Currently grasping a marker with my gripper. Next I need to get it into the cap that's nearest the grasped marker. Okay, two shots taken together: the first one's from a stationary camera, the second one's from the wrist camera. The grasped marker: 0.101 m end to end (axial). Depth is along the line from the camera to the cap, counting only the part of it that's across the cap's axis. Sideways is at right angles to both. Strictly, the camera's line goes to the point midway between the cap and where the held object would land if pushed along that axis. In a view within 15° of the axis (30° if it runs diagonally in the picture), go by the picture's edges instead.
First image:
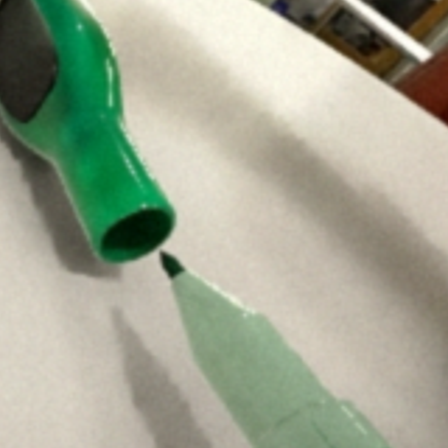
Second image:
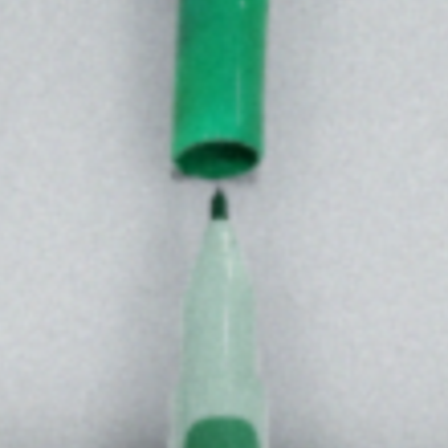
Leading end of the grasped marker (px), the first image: (159, 249)
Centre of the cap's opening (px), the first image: (135, 235)
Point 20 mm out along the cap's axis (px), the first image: (215, 384)
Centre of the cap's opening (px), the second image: (217, 159)
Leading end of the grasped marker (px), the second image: (218, 185)
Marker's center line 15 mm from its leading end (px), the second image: (218, 308)
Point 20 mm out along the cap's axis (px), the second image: (215, 334)
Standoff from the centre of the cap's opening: 3.8 mm
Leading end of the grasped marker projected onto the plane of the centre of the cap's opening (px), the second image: (219, 151)
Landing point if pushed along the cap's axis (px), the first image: (145, 225)
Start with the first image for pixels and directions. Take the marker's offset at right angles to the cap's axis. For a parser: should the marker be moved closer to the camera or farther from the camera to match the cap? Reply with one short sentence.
It should be moved farther from the camera.
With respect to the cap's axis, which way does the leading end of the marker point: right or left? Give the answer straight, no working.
Left
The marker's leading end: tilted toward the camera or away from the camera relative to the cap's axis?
Away
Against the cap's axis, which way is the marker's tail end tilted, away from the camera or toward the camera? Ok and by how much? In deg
Toward, 5°
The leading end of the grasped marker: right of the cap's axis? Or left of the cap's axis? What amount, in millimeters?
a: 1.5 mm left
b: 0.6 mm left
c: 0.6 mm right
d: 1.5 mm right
d
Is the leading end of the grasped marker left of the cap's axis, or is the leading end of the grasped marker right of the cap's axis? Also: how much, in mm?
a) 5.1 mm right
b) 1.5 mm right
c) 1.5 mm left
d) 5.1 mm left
b
